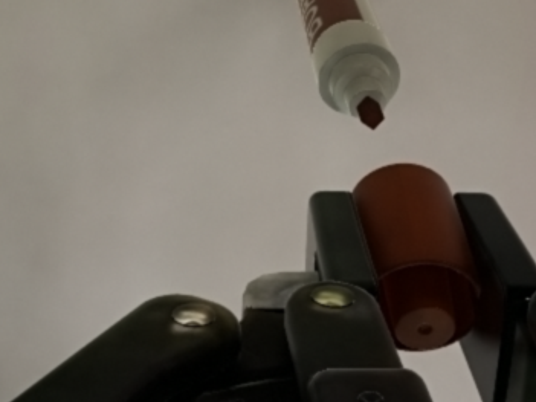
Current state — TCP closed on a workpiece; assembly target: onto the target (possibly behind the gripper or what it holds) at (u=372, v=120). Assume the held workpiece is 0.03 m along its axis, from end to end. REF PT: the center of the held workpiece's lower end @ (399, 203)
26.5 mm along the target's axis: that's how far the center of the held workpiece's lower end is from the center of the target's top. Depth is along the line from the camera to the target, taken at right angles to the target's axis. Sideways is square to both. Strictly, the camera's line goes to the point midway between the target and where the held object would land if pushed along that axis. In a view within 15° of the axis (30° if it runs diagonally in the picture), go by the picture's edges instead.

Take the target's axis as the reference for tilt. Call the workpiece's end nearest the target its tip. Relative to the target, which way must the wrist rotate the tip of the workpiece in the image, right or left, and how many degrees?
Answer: Left, 5 degrees

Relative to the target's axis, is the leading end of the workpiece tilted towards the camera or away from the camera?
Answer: towards

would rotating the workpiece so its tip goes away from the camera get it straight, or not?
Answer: yes

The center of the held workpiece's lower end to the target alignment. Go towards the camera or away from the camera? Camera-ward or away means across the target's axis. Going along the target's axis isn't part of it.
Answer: towards

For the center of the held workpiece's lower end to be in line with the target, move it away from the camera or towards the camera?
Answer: towards
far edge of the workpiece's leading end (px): (412, 241)
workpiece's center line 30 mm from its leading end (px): (425, 327)
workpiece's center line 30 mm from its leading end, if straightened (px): (439, 320)
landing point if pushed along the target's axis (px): (373, 127)
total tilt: 5°
